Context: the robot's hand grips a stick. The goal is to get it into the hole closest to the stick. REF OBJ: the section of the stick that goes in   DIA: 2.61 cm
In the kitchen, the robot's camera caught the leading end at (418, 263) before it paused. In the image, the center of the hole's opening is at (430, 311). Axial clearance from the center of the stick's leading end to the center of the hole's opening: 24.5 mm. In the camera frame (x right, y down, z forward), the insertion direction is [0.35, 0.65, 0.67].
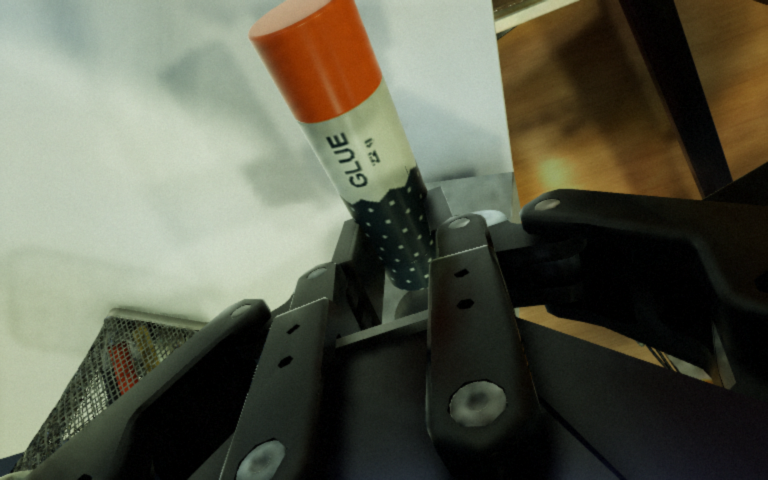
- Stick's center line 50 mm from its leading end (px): (367, 161)
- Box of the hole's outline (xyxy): [394, 280, 468, 346]
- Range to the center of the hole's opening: 17.6 cm
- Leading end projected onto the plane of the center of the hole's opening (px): (435, 299)
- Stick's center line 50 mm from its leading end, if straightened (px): (369, 161)
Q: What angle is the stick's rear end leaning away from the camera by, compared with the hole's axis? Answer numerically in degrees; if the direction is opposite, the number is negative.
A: 1
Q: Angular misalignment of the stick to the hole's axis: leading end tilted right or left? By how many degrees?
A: Right, 1°
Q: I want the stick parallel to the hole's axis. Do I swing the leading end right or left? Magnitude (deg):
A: Left, 1°
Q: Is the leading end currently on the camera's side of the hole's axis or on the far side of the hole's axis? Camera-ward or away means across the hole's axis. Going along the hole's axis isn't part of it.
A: Far side
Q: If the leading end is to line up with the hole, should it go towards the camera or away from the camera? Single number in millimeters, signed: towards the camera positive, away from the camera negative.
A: 4.6
